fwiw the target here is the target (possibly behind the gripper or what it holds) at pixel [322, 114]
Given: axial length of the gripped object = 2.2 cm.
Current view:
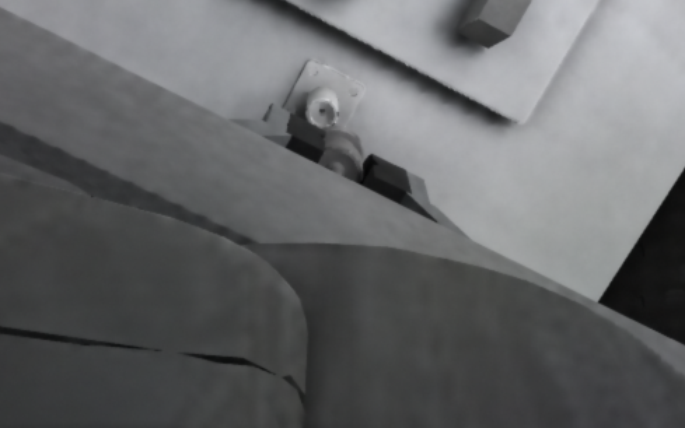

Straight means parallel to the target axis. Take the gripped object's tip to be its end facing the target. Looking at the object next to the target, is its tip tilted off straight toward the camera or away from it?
Its tip is tilted off toward the camera.

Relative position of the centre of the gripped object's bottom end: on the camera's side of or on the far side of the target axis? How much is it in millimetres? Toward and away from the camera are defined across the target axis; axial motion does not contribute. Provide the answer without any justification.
Far side, 10 mm

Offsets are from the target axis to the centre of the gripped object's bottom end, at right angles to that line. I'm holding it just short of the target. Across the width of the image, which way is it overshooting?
To the right.

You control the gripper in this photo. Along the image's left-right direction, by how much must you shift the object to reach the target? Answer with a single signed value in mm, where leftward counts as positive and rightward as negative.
+3 mm

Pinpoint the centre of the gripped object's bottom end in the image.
(334, 152)

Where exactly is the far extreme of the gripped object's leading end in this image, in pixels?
(334, 179)

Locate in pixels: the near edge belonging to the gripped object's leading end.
(334, 124)

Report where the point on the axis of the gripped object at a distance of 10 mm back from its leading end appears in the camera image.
(334, 166)

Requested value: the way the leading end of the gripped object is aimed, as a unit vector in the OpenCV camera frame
[-0.02, -0.27, 0.96]

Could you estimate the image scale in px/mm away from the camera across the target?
3.8

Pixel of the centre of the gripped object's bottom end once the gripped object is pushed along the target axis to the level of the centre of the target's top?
(334, 150)
